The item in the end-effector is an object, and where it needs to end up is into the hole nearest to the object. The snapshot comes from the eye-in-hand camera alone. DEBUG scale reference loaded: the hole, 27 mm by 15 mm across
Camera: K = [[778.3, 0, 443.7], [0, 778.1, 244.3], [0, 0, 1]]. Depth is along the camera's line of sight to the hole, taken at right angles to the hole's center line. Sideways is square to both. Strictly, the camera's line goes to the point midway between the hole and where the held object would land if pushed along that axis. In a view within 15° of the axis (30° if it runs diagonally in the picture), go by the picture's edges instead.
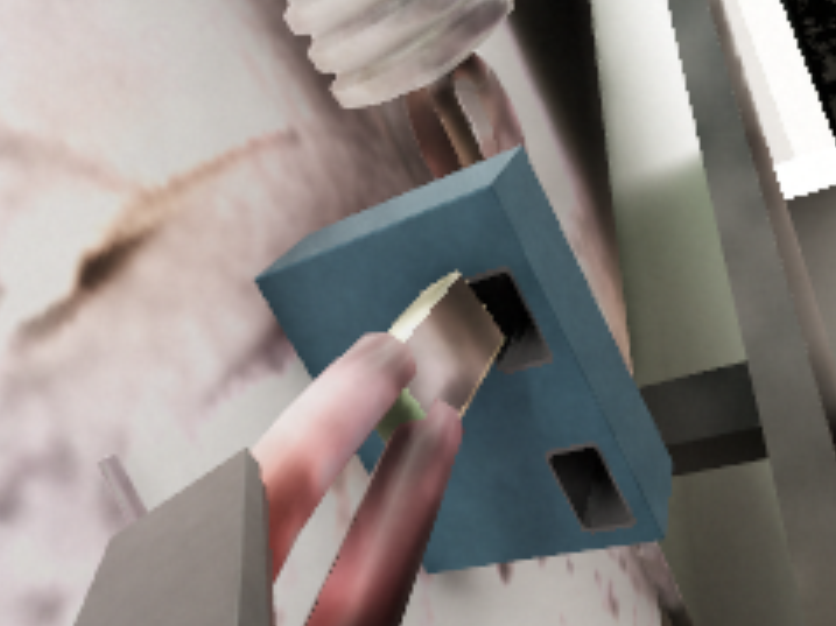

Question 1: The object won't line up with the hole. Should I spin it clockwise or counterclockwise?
Spin it 11° clockwise.
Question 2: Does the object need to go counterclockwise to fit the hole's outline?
No
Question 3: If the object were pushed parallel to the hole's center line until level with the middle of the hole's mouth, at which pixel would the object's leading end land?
(474, 293)
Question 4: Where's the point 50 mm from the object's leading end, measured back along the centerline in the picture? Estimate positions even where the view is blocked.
(405, 422)
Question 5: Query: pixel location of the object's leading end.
(464, 309)
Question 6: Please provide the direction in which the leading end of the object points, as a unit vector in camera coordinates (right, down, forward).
[0.26, -0.37, 0.89]
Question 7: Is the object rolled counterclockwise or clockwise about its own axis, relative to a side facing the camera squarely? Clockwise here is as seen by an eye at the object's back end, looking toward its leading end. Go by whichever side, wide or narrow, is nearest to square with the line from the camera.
Clockwise
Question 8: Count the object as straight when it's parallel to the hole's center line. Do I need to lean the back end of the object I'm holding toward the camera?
No.
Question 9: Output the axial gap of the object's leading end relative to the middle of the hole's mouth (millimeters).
9.2 mm
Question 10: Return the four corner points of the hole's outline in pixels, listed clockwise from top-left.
(458, 287), (507, 270), (550, 356), (501, 370)
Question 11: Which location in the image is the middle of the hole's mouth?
(504, 322)
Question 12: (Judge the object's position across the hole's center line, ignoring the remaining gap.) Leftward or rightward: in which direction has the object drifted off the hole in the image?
Leftward
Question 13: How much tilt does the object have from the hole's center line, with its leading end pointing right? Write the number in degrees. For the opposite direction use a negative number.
-2
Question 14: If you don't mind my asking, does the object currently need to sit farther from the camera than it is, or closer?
farther
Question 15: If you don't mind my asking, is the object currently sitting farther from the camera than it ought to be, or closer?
closer
